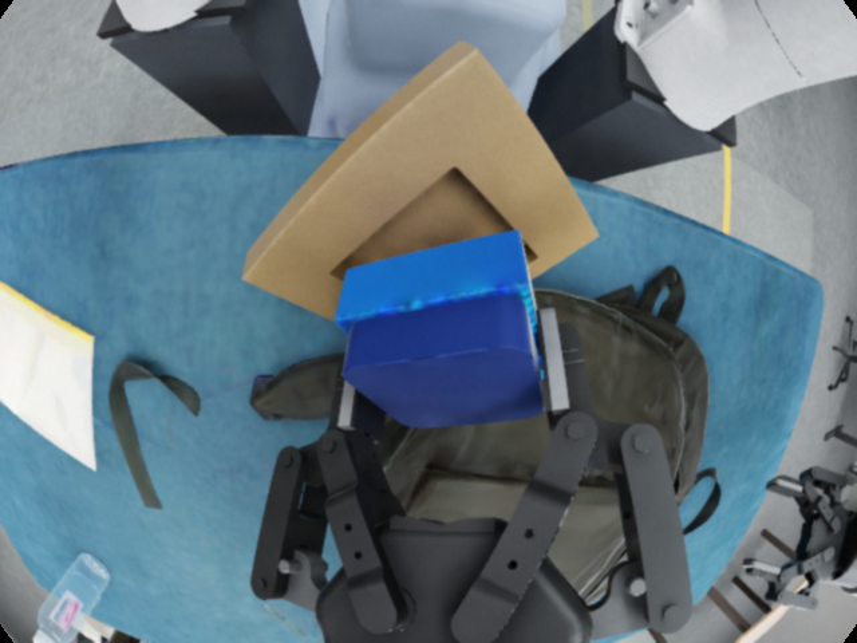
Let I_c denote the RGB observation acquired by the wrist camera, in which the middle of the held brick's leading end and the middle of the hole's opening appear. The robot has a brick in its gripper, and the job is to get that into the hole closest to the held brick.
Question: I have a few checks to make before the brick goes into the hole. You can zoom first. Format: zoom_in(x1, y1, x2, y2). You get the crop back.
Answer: zoom_in(220, 0, 610, 390)
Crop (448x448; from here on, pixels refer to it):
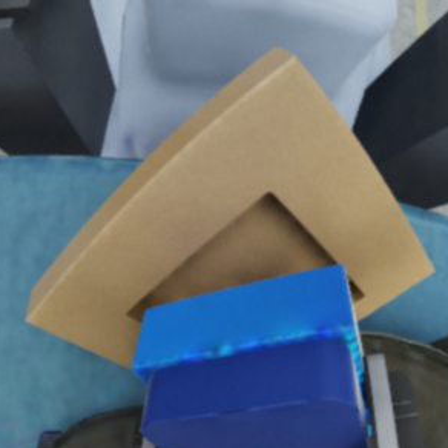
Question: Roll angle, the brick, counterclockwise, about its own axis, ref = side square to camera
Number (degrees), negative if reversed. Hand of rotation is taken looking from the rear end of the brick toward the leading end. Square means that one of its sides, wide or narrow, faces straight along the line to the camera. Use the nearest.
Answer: 17.6
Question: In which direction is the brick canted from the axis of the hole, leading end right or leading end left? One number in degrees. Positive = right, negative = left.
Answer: 13.9
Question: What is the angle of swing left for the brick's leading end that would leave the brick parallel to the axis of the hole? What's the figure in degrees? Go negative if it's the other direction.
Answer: 13.9
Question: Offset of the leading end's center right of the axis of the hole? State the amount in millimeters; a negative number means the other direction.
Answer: 1
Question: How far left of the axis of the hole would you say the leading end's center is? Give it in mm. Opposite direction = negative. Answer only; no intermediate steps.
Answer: -1
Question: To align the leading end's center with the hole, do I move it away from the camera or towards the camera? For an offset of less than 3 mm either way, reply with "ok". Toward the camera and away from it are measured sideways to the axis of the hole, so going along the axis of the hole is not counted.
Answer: ok
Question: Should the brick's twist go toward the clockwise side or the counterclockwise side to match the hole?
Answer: counterclockwise
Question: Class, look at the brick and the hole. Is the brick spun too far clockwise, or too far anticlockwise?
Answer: clockwise
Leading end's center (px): (268, 347)
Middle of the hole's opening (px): (253, 302)
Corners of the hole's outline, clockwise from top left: (124, 314), (269, 190), (365, 296), (242, 377)
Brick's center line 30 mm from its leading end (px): (267, 425)
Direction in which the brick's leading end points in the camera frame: [0.05, -0.83, 0.56]
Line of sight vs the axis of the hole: 46.4 degrees
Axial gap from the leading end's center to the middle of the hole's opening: 22 mm
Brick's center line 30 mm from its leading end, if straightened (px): (291, 422)
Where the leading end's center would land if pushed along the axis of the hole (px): (254, 302)
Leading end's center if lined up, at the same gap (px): (266, 347)
